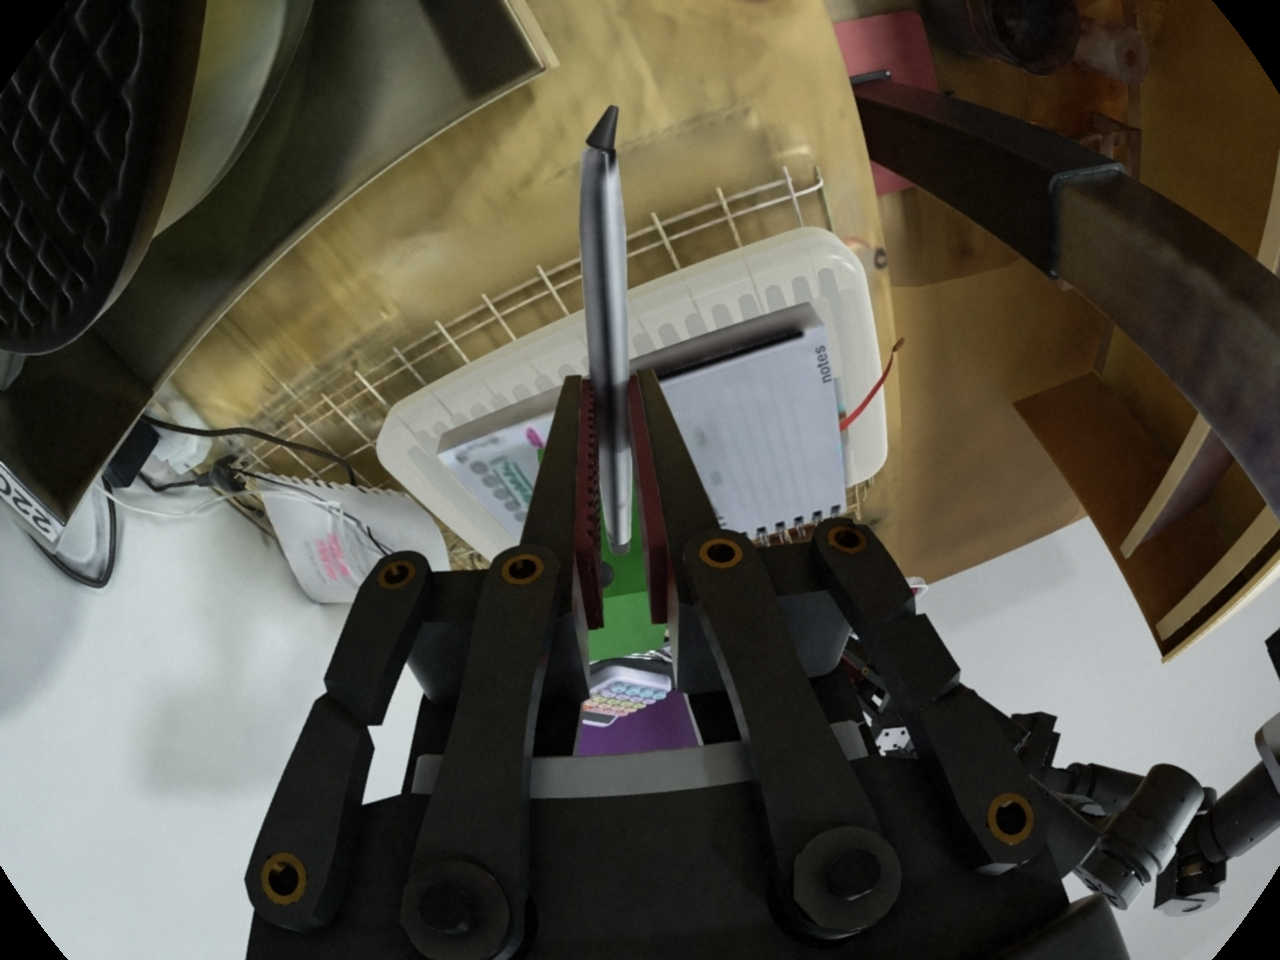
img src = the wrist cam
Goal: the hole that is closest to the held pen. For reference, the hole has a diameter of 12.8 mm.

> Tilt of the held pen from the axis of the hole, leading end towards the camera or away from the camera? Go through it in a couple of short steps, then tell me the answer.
Leading end at (619, 548)
50 mm back along its center line: (613, 445)
If it were straight, that would be at (623, 450)
The difference has a component of 4.8 px away from the camera
At about 2.33 px/mm, that's 4.8 / 2.33 = 2.1 mm
Its back end leans asin(2.1 / 50) = 2° that way, so its leading end points towards the camera
Answer: towards

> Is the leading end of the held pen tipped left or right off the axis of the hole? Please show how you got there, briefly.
Leading end at (619, 548)
50 mm back along its center line: (613, 445)
If it were straight, that would be at (623, 450)
The difference has a component of 10.3 px left
At about 3.38 px/mm, that's 10.3 / 3.38 = 3.0 mm
Its back end leans asin(3.0 / 50) = 3° that way, so its leading end points right
Answer: right

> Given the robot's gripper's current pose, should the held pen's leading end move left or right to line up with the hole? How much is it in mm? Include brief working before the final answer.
Leading end at (619, 548), hole at (596, 574)
Gap along the axis ≈ 24.1 mm
Pushed straight in, it lands at (618, 582)
Its miss has a component of 22.2 px right
Scale that way ≈ 2.45 px/mm
Offset = 22.2 / 2.45 = 9.1 mm
Answer: left, 9.1 mm

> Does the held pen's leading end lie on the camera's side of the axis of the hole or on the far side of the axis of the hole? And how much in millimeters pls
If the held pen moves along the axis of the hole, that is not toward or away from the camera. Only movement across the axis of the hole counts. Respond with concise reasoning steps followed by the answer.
Leading end at (619, 548), hole at (596, 574)
Gap along the axis ≈ 24.1 mm
Pushed straight in, it lands at (618, 582)
Its miss has a component of 8.0 px towards the camera
Scale that way ≈ 2.07 px/mm
Offset = 8.0 / 2.07 = 3.9 mm
Answer: camera's side, 3.9 mm
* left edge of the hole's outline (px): (580, 574)
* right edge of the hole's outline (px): (612, 574)
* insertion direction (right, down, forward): [-0.05, 0.68, 0.73]
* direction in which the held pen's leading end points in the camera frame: [0.01, 0.71, 0.71]
